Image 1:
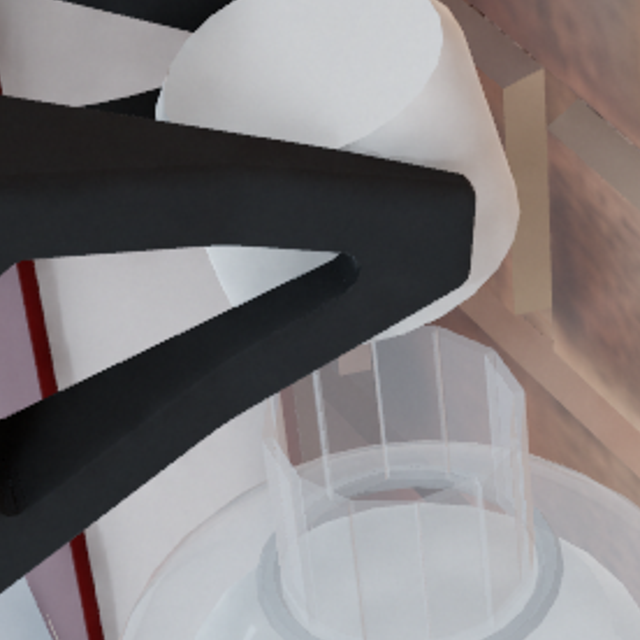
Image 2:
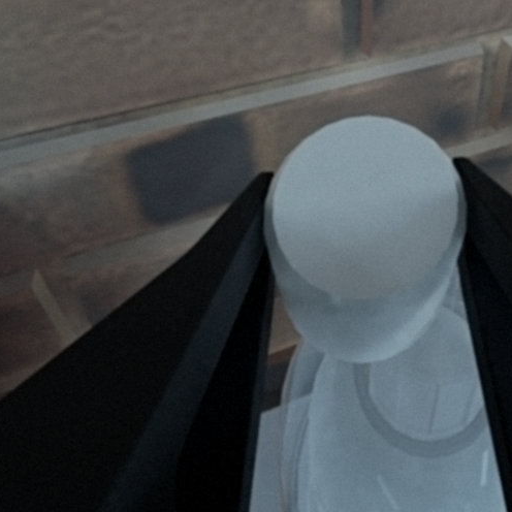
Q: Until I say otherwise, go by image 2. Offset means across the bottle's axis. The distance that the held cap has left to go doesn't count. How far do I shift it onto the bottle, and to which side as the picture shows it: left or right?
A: 16.0 mm to the right
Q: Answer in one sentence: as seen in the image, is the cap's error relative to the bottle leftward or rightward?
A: Its error is leftward.
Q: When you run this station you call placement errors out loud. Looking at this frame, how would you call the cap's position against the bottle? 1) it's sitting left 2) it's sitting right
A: 1
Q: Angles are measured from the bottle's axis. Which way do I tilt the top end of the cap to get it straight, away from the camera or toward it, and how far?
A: Away from the camera, 12 degrees
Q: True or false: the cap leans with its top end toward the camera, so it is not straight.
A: True
